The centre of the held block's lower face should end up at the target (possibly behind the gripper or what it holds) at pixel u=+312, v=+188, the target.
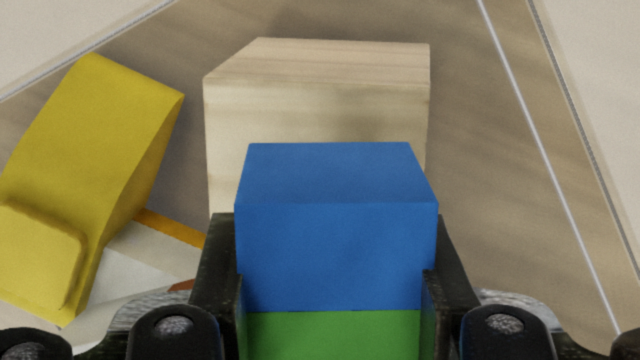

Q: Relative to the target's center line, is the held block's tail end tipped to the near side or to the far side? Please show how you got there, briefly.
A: Leading end at (328, 233)
30 mm back along its center line: (335, 309)
If it were straight, that would be at (304, 311)
The difference has a component of 10.7 px to the near side
At about 5.03 px/mm, that's 10.7 / 5.03 = 2.1 mm
Its tail end leans asin(2.1 / 30) = 4° that way, so its leading end points to the far side
Final answer: Near side
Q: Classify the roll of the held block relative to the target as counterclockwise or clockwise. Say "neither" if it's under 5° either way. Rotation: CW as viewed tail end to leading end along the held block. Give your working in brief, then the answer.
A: Across its leading end, its midline runs from (252, 234) to (404, 232)
Matched to the target, that would run from (252, 233) to (404, 233)
So it's rolled about 1° counterclockwise
Final answer: neither
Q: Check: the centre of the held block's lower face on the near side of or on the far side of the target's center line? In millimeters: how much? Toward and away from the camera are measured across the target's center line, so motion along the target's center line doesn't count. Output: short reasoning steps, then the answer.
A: Leading end at (328, 233), target at (312, 188)
Gap along the axis ≈ 16.7 mm
Pushed straight on, it lands at (338, 202)
Its miss has a component of 3.8 px to the far side
Scale that way ≈ 3.92 px/mm
Offset = 3.8 / 3.92 = 1.0 mm
Final answer: 1.0 mm to the far side
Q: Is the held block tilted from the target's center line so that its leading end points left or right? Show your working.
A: Leading end at (328, 233)
30 mm back along its center line: (335, 309)
If it were straight, that would be at (304, 311)
The difference has a component of 28.0 px right
At about 5.93 px/mm, that's 28.0 / 5.93 = 4.7 mm
Its tail end leans asin(4.7 / 30) = 9° that way, so its leading end points left
Final answer: Left
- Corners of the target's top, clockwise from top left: (200, 76), (431, 86), (416, 293), (211, 275)
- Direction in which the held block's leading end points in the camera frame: [-0.03, -0.35, 0.94]
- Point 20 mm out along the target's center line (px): (297, 225)
